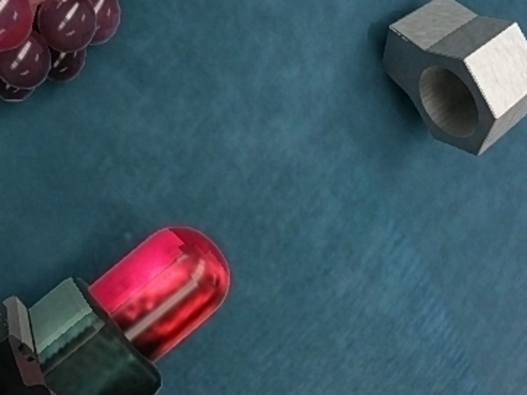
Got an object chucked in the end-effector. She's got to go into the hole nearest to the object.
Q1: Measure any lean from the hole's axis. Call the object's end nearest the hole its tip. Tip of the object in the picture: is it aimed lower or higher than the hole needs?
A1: higher

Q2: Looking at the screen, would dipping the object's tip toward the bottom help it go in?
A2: Yes

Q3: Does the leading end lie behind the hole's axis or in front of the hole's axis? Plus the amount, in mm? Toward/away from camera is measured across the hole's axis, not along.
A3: In front, 8 mm

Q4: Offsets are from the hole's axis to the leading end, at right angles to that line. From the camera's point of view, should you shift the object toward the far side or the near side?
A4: The far side
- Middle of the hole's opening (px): (447, 102)
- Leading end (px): (214, 246)
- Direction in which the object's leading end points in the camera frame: [0.76, -0.63, 0.16]
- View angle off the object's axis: 80°
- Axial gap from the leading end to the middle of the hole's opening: 111 mm
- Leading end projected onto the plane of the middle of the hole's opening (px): (450, 84)
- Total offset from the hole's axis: 10 mm
